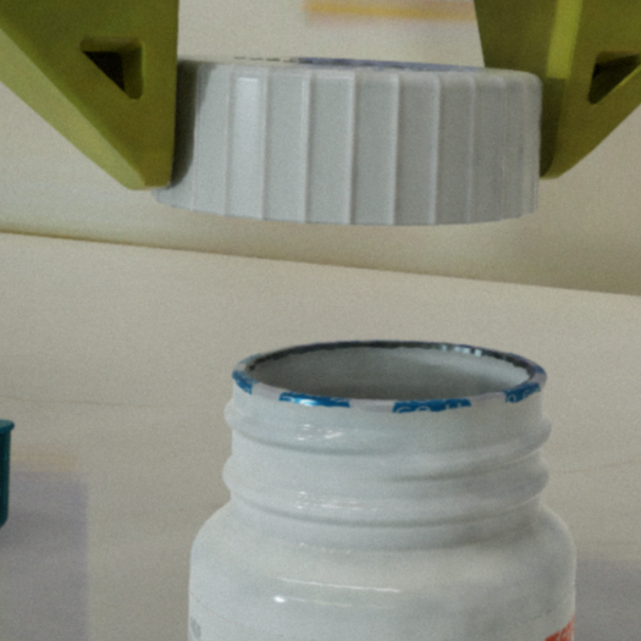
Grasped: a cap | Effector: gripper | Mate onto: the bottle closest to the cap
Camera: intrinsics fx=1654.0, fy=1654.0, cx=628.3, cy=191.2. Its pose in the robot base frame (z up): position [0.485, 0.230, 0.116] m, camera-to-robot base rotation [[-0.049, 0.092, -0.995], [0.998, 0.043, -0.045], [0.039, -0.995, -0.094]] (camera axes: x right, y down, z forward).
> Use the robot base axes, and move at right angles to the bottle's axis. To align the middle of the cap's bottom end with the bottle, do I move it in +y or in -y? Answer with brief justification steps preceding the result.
Move right ≈ 5.3 mm, along [-0.20, 0.98, 0.00]
Move away from the camera ≈ 2.1 mm, along [-0.98, -0.20, 0.00]
y: 5.3 × 0.98 + 2.1 × -0.2 = 4.8 mm
Answer: +y
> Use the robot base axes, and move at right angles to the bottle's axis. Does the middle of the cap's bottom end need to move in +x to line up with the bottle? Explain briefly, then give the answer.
Move right ≈ 5.3 mm, along [-0.20, 0.98, 0.00]
Move away from the camera ≈ 2.1 mm, along [-0.98, -0.20, 0.00]
x: 5.3 × -0.2 + 2.1 × -0.98 = -3.1 mm
Answer: no
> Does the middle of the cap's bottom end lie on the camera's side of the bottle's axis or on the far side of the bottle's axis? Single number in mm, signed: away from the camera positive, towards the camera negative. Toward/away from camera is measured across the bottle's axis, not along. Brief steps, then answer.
Lower end at (348, 201), bottle at (392, 367)
Gap along the axis ≈ 19.1 mm
Pushed straight on, it lands at (344, 371)
Its miss has a component of 3.9 px towards the camera
Scale that way ≈ 1.81 px/mm
Offset = 3.9 / 1.81 = 2.2 mm
Answer: -2.2
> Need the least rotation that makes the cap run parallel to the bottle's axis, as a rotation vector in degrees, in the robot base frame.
[1, 0, 0]
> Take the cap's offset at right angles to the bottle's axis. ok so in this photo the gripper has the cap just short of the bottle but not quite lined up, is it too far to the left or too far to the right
too far to the left
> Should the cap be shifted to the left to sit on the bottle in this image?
No
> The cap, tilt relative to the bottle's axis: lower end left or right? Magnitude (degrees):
1° left
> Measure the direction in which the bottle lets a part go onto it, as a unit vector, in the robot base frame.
[0.00, 0.00, -1.00]
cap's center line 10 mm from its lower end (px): (351, 112)
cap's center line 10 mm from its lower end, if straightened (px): (350, 111)
